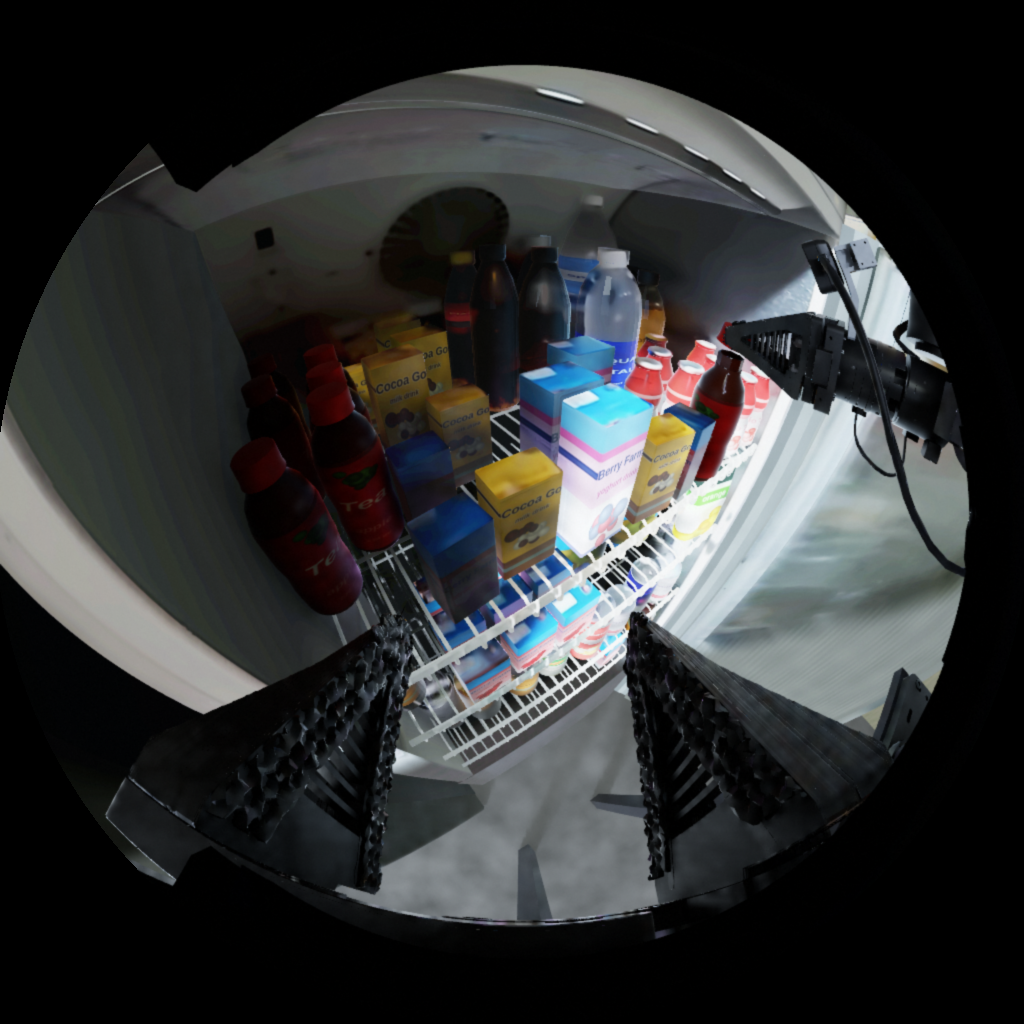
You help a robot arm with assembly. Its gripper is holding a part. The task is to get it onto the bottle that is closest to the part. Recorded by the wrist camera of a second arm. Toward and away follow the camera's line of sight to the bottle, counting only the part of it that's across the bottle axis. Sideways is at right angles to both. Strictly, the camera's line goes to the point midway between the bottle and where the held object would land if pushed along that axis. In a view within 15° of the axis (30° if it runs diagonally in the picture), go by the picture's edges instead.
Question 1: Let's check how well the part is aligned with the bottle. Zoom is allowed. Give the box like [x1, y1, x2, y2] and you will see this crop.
[680, 310, 780, 410]
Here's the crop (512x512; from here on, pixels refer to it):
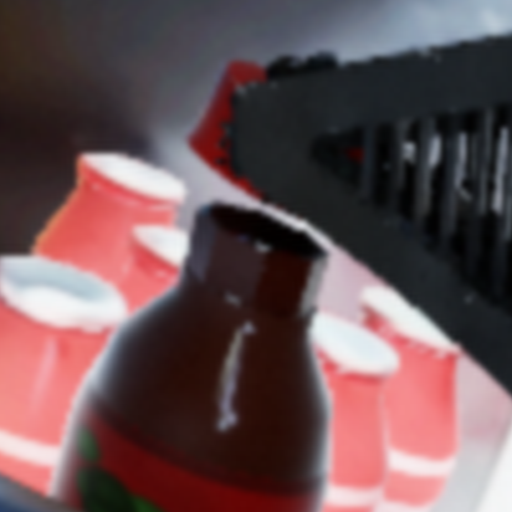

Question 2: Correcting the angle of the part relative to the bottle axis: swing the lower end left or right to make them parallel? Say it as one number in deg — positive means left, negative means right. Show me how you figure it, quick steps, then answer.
Lower end at (264, 177)
10 mm back along its center line: (286, 130)
If it were straight, that would be at (277, 125)
The difference has a component of 10.3 px right
At about 5.74 px/mm, that's 10.3 / 5.74 = 1.8 mm
Its back end leans asin(1.8 / 10) = 10° that way, so its lower end points left
Answer: -10

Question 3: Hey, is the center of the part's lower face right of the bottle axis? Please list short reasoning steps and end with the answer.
Lower end at (264, 177), bottle at (262, 229)
Gap along the axis ≈ 8.2 mm
Pushed straight on, it lands at (252, 219)
Its miss has a component of 12.3 px left
Scale that way ≈ 5.64 px/mm
Offset = 12.3 / 5.64 = 2.2 mm
Answer: no

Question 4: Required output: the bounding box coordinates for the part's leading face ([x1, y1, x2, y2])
[186, 130, 340, 228]

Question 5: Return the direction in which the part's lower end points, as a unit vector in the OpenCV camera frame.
[-0.11, 0.59, 0.80]

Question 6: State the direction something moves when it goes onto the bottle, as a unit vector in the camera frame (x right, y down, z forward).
[0.02, 0.69, 0.72]

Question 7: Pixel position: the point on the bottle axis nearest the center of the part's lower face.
(274, 187)
